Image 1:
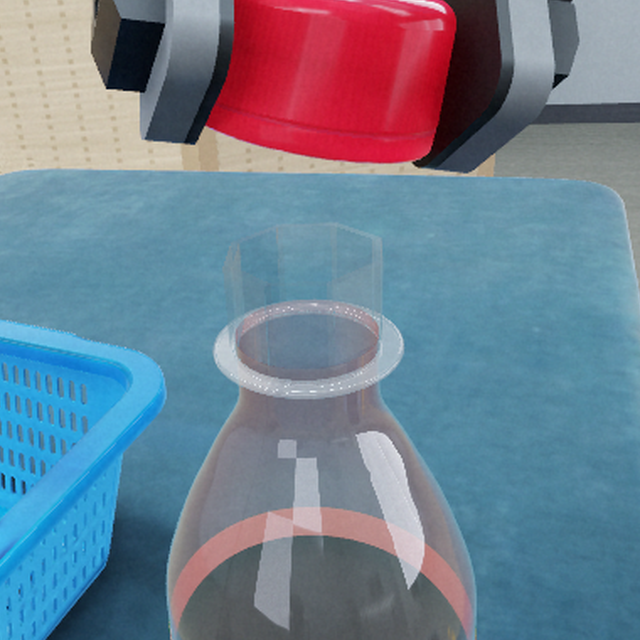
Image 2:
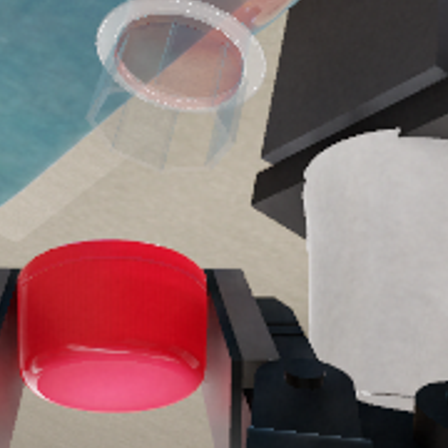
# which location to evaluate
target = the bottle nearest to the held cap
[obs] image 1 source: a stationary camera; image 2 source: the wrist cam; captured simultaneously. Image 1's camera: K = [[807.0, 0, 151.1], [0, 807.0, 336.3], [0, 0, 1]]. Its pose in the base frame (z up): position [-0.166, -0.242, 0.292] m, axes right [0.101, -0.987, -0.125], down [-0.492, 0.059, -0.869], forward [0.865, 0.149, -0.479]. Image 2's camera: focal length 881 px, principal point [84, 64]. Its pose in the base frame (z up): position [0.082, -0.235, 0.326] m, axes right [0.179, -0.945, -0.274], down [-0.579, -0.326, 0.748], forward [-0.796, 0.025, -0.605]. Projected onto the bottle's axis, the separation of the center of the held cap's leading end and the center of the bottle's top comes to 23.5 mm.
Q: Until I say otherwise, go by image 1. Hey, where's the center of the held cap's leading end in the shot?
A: [307, 129]
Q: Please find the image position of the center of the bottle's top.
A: [303, 252]
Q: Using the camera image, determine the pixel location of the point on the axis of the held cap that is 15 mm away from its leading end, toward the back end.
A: [333, 8]
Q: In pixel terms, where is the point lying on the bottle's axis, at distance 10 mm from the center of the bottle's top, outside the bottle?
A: [300, 193]
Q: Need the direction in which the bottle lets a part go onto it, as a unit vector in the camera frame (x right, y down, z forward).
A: [0.12, 0.87, 0.48]
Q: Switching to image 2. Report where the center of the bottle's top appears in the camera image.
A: [158, 131]
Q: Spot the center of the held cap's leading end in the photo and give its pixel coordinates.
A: [112, 281]
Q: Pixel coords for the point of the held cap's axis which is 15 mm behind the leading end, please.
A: [112, 369]
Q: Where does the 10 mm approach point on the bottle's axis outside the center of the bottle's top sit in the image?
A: [145, 178]
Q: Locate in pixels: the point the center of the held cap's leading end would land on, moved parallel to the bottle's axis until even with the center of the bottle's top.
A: [144, 168]
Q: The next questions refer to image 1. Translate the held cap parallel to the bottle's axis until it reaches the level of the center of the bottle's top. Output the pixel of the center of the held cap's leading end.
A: [312, 288]
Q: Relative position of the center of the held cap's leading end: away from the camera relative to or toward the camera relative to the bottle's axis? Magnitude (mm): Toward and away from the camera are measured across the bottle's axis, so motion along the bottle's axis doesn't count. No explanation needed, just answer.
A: Toward, 13.1 mm
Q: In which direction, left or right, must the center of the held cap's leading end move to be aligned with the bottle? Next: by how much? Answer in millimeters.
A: Left, 1.2 mm
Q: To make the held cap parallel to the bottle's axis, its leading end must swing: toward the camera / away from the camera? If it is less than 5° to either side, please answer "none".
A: none
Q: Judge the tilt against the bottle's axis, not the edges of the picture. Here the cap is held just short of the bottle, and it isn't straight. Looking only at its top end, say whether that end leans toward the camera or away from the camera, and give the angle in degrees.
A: Away from the camera, 4°
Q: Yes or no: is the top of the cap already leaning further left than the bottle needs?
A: no
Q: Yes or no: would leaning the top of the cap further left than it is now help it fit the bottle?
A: yes
